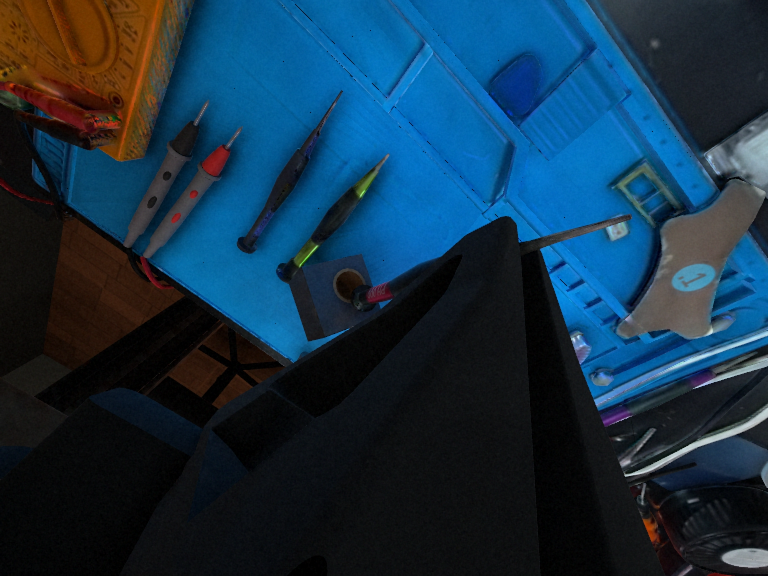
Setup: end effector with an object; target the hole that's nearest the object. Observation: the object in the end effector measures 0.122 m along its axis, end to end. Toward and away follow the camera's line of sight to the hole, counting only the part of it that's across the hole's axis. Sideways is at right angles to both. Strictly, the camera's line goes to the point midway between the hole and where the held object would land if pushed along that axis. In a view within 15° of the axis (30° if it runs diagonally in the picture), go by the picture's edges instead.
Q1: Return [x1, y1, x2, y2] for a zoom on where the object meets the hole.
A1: [310, 250, 420, 360]
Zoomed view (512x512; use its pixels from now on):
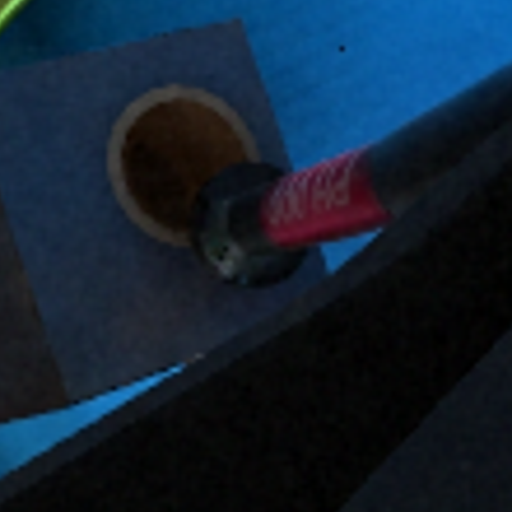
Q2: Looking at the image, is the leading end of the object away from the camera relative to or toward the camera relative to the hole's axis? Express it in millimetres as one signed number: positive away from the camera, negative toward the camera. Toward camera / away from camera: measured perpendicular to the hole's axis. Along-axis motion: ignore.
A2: 1
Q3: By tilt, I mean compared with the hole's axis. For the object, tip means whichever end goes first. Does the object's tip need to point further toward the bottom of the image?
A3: Yes
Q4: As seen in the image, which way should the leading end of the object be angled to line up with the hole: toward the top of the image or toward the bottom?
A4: bottom
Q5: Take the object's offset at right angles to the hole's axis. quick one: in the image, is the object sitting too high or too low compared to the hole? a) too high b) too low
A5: b
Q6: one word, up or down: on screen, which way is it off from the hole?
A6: down
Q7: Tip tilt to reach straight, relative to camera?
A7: 4.6° toward the camera.
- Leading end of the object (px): x=242, y=228
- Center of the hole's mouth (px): x=187, y=165
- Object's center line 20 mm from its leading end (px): x=311, y=207
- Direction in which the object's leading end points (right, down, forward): [-0.44, 0.15, 0.89]
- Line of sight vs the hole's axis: 25.8 degrees
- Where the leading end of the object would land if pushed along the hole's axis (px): x=230, y=233
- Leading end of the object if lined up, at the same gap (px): x=198, y=158
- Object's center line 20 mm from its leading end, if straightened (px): x=318, y=192
